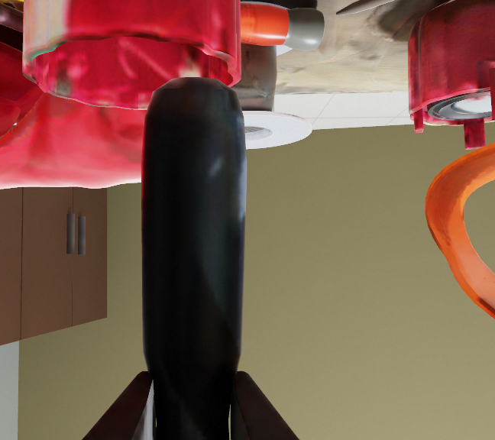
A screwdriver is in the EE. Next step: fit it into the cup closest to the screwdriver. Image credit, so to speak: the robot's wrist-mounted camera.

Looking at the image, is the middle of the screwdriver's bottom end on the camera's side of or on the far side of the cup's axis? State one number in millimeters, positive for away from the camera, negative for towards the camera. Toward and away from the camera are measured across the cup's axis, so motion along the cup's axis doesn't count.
-23.5
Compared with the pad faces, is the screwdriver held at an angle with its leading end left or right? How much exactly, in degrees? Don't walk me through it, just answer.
0°
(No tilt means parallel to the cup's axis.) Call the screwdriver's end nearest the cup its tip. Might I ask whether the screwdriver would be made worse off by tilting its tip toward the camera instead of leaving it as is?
Yes
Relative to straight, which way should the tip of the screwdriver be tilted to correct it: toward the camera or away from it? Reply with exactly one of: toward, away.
away
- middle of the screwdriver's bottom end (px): (195, 80)
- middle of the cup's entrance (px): (134, 78)
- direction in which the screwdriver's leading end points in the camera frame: [0.01, -0.99, -0.12]
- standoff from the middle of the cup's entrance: 8.8 mm
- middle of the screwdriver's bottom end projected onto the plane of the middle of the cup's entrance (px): (194, 36)
